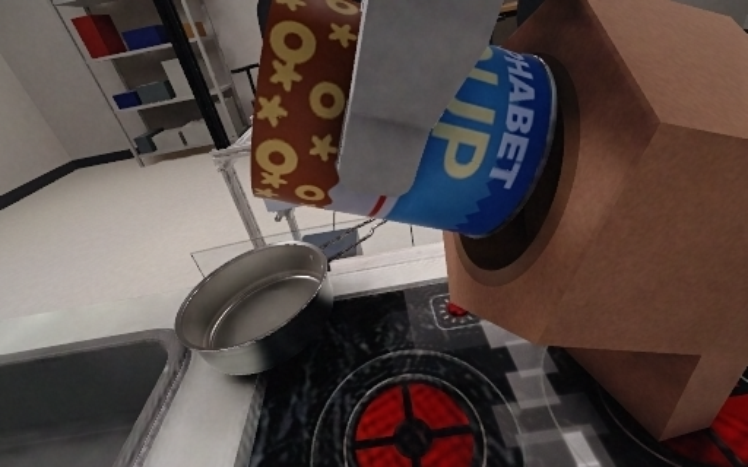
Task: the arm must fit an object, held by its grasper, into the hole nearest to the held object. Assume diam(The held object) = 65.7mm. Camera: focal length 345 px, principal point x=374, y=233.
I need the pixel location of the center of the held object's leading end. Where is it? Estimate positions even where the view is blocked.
x=491, y=151

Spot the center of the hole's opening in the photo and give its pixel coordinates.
x=495, y=175

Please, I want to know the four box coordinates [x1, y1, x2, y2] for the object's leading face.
[450, 55, 558, 238]

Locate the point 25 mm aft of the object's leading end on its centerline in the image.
x=429, y=136

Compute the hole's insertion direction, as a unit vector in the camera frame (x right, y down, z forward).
[0.98, 0.11, 0.17]

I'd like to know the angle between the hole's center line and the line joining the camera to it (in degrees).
63°

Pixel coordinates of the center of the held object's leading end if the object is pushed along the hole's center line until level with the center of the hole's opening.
x=498, y=152

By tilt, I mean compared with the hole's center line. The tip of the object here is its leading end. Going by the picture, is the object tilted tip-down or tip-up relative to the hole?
tip-down

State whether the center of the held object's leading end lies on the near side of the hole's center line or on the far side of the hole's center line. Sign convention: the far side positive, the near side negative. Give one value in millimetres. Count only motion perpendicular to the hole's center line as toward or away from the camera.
2

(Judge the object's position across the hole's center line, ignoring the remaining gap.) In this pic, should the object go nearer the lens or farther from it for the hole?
Nearer

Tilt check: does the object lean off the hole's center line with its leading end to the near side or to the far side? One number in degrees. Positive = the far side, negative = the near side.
3

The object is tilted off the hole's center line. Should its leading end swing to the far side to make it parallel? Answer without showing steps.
no
